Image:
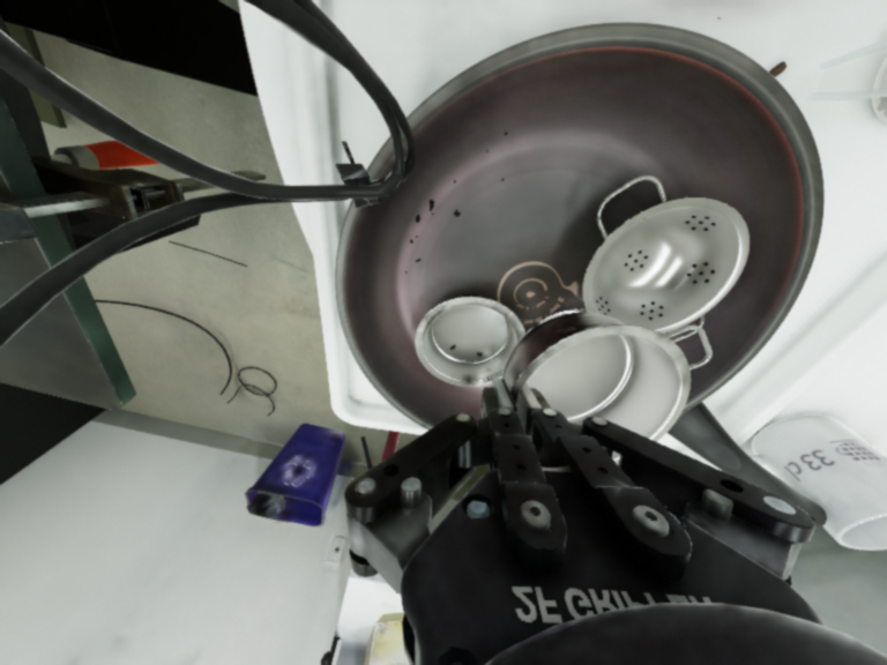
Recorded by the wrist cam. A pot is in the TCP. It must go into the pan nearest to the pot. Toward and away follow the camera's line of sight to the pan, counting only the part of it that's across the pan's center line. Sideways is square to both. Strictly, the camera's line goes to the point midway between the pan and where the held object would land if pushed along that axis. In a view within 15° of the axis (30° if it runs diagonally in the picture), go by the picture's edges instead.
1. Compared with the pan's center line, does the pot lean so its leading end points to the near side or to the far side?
Far side

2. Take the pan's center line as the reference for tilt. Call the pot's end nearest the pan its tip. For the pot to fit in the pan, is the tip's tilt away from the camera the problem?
Yes

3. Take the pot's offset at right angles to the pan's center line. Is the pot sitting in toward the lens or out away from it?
out

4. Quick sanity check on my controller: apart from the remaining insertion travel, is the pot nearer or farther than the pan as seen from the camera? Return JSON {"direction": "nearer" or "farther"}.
{"direction": "farther"}

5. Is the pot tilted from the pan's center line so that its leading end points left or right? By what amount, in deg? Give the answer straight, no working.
10 degrees left

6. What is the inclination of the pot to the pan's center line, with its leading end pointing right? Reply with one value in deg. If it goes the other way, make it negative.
-10

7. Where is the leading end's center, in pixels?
[566, 372]

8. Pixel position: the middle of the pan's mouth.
[545, 329]

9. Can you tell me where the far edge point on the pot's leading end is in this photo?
[586, 415]

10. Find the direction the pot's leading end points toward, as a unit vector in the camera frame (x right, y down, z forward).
[-0.03, -0.42, 0.91]

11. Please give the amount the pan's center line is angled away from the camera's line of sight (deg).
36

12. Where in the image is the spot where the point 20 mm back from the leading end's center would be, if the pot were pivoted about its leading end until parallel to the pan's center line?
[576, 394]

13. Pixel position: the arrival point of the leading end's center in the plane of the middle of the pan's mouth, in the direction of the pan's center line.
[555, 345]
